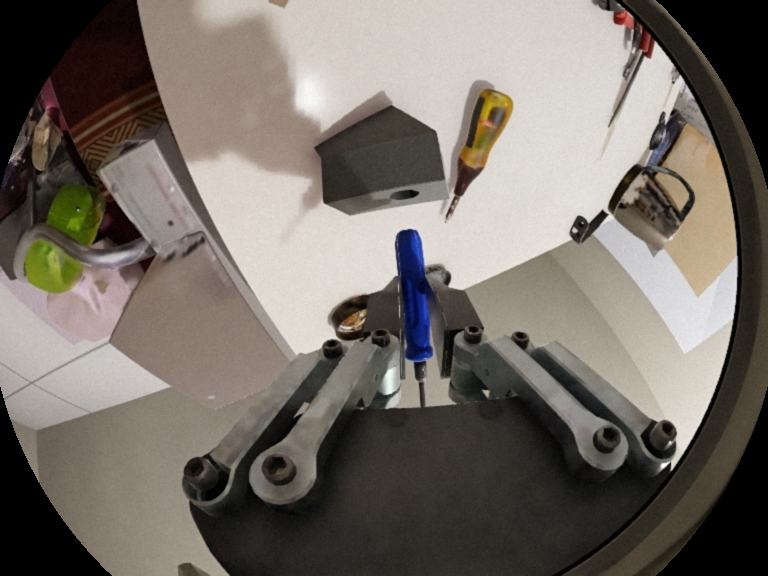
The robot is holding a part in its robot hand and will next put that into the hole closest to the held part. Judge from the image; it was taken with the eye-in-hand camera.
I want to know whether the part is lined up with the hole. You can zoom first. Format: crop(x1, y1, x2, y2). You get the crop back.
crop(320, 150, 480, 310)
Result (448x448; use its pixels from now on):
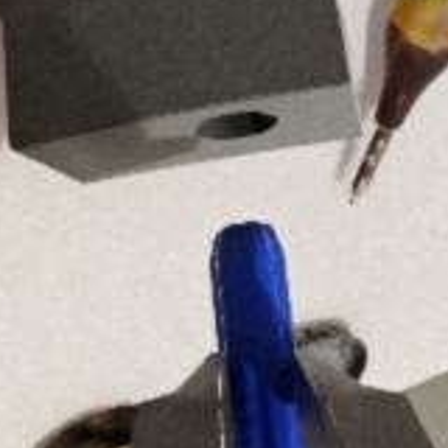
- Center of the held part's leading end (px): (243, 226)
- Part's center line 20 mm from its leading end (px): (255, 331)
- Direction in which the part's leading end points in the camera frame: [-0.10, -0.99, 0.05]
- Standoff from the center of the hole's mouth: 20 mm
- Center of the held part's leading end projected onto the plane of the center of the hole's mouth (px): (231, 127)
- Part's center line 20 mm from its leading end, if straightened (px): (255, 332)
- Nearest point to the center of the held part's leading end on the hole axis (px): (247, 225)
